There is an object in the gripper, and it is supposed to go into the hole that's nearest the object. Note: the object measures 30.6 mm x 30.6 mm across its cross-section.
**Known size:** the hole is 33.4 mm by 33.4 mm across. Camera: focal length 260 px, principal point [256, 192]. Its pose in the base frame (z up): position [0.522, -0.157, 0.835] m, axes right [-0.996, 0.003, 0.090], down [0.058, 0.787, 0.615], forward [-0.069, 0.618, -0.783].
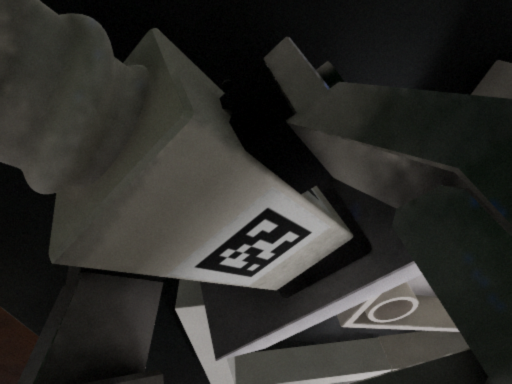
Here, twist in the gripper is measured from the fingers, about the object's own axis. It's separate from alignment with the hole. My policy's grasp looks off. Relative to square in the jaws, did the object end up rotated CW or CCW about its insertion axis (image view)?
CCW
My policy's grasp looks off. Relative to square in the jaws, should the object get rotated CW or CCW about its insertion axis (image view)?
CW
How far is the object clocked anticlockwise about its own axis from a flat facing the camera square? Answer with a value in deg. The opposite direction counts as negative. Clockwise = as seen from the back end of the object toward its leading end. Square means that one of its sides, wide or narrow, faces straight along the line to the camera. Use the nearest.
-29
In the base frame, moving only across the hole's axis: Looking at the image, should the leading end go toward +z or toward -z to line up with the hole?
+z
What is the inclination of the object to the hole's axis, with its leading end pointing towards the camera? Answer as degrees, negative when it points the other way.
-1
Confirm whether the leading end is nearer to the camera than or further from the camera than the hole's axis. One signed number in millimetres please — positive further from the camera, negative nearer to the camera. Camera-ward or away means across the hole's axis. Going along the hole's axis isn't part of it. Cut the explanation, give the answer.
+3
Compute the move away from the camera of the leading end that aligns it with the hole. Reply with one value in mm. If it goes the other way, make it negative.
-3
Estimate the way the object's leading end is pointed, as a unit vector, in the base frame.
[-0.60, 0.74, -0.32]
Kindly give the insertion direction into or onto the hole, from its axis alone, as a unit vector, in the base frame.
[-0.63, 0.69, -0.34]
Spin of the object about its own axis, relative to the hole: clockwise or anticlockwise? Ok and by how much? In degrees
Anticlockwise, 5 degrees
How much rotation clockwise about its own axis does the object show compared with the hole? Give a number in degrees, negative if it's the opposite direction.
-5
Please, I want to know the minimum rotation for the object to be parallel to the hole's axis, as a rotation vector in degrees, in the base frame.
[-2, 0, 3]
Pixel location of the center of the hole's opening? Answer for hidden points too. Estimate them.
[302, 230]
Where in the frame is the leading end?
[291, 226]
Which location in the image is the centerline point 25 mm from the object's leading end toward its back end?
[247, 203]
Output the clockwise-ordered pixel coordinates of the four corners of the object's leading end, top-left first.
[243, 219], [304, 169], [355, 237], [276, 291]
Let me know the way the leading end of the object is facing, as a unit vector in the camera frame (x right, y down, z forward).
[0.57, 0.34, 0.75]
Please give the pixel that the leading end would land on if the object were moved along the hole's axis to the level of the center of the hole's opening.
[295, 228]
